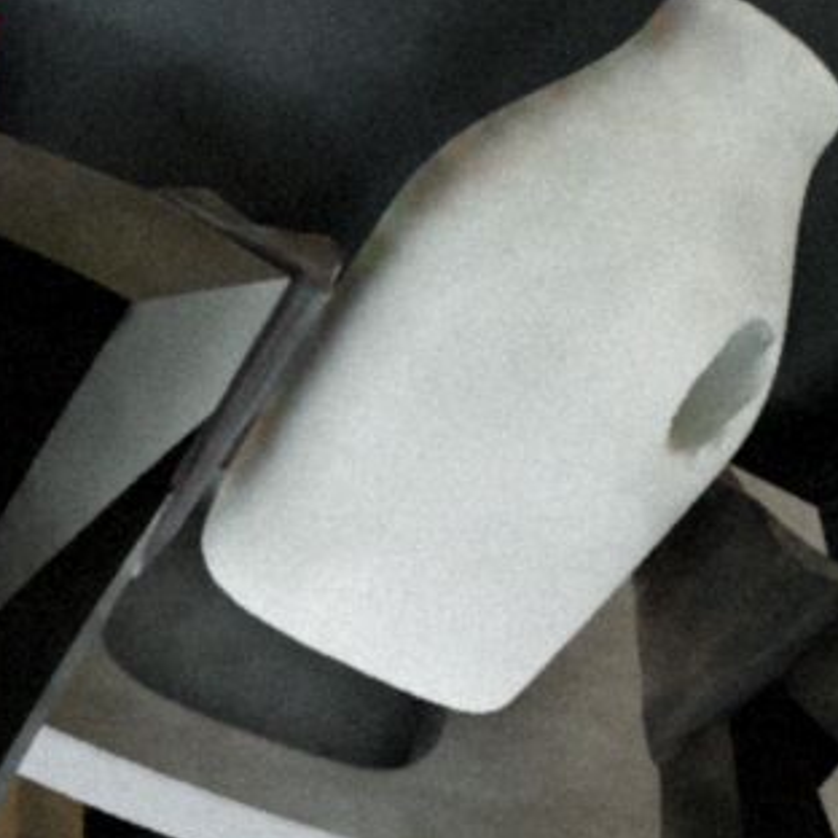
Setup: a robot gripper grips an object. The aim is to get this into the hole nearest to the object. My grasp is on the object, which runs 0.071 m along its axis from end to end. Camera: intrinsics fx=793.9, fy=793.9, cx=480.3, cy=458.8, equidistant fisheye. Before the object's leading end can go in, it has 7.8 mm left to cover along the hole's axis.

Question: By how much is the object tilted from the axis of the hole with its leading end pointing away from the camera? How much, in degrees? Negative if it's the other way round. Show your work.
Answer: If it were straight, the object would be seen about 37° from end-on
It's seen about 57° from end-on
Its rear end leans 57 - 37 = 20° farther from the camera, so its leading end points closer to the camera
=> -20

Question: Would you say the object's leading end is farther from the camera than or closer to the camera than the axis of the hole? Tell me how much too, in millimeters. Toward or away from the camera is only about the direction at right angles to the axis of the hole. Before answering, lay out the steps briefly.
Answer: Leading end at (362, 585), hole at (293, 609)
Gap along the axis ≈ 7.8 mm
Pushed straight in, it lands at (342, 617)
Its miss has a component of 17.3 px farther from the camera
Scale that way ≈ 6.83 px/mm
Offset = 17.3 / 6.83 = 2.5 mm
=> 2.5 mm farther

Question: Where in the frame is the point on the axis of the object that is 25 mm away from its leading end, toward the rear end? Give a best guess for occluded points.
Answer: (486, 418)

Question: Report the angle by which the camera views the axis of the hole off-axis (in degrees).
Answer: 33

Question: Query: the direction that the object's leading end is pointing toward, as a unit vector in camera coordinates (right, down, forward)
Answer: [-0.56, 0.75, 0.36]

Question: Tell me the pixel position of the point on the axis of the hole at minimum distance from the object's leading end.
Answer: (310, 576)
